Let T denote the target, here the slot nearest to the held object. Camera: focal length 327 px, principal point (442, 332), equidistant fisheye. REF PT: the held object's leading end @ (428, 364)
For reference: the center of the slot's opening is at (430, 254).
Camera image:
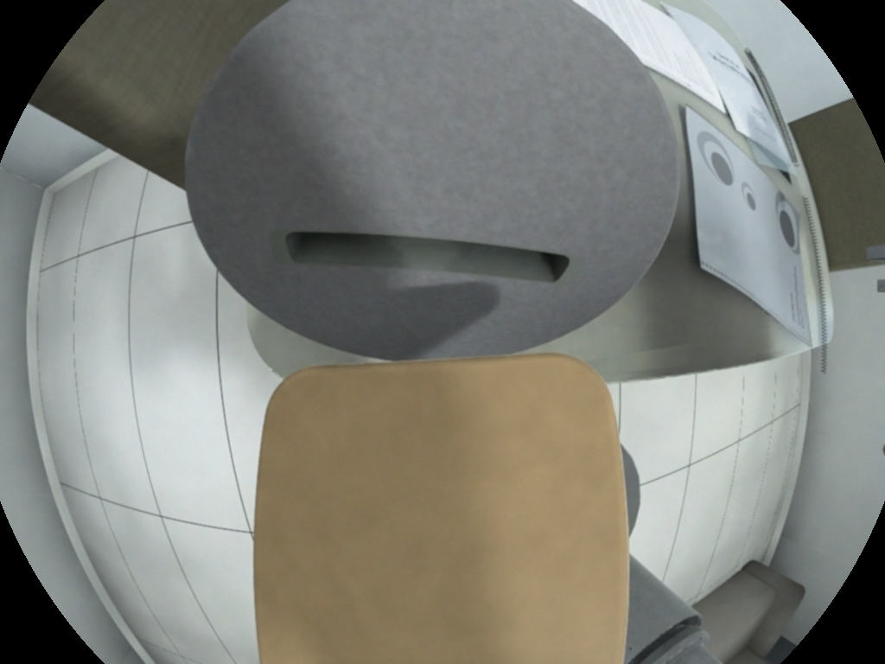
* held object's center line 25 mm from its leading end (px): (427, 483)
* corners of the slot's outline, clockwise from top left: (282, 231), (574, 256), (557, 283), (292, 262)
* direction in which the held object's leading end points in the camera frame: [0.00, -0.88, 0.47]

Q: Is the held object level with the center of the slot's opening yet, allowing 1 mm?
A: no
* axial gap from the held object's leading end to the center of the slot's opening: 29.1 mm
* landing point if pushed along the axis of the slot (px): (429, 263)

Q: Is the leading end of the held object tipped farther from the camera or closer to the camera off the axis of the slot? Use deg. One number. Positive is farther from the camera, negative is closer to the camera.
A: -3

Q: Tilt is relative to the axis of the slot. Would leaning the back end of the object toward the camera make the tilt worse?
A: No

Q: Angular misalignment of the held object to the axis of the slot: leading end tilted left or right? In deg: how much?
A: 0°

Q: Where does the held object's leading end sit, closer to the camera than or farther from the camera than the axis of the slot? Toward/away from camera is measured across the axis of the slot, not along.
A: farther

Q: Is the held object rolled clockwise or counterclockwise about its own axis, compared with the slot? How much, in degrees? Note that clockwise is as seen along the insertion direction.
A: 16° counterclockwise

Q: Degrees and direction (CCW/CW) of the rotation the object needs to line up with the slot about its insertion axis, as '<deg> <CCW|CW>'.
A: 16 CW
